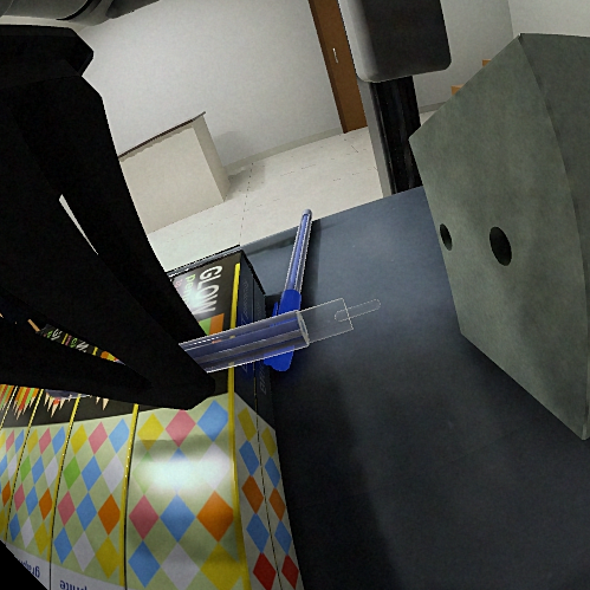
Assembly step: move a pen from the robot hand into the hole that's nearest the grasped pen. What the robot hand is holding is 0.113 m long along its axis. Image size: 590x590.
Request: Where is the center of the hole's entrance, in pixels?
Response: (500, 246)

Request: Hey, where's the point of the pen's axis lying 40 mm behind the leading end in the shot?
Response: (219, 351)

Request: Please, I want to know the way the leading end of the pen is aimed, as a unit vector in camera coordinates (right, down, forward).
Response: [0.95, -0.31, 0.06]

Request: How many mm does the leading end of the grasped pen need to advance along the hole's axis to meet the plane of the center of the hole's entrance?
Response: 33.5 mm

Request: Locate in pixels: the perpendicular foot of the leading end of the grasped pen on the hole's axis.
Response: (375, 289)

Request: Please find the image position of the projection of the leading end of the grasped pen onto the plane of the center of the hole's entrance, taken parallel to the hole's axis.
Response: (506, 257)

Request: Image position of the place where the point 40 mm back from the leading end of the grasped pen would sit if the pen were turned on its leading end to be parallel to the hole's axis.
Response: (220, 350)

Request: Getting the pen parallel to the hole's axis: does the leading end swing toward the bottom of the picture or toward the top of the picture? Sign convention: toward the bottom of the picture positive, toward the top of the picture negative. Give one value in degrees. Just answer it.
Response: 0

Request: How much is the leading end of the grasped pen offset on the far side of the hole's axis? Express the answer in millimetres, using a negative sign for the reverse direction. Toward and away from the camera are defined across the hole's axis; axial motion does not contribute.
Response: -1.1

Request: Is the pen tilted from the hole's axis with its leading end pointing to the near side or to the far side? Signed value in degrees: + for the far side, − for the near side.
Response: 1

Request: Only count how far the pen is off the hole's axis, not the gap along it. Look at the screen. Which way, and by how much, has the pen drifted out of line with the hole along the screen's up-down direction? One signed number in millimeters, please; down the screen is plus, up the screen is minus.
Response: +3.2 mm

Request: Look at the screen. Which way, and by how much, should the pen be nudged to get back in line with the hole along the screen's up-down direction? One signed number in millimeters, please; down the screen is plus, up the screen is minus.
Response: -3.2 mm
